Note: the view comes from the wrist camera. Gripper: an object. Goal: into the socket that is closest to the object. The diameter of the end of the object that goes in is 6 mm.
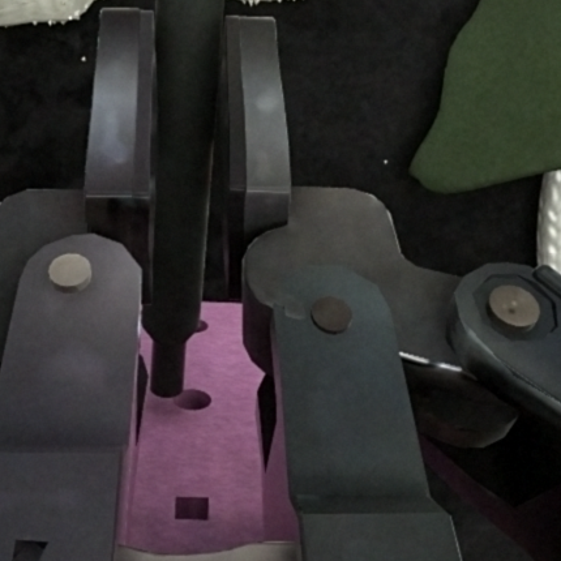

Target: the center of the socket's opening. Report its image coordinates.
(192, 399)
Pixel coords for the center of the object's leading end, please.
(166, 387)
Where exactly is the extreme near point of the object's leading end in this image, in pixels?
(165, 398)
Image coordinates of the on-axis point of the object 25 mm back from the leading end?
(174, 260)
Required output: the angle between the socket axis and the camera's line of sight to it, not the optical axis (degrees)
59
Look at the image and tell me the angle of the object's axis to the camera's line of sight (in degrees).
54
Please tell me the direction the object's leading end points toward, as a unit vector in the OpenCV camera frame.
[-0.08, 0.93, 0.35]
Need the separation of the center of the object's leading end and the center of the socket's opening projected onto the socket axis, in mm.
4.1
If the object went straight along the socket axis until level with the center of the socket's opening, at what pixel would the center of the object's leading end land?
(165, 408)
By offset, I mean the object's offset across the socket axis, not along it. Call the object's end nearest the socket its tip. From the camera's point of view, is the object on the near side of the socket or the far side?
The near side.
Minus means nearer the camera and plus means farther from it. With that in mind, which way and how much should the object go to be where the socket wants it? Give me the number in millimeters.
+3.2 mm
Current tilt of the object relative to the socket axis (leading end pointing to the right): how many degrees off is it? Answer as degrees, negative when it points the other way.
-1
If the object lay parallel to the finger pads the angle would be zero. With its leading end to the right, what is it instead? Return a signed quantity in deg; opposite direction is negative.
-2
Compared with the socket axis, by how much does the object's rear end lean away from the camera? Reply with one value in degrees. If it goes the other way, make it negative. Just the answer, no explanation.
-5
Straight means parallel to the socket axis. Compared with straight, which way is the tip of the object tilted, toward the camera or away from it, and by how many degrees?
Away from the camera, 5°
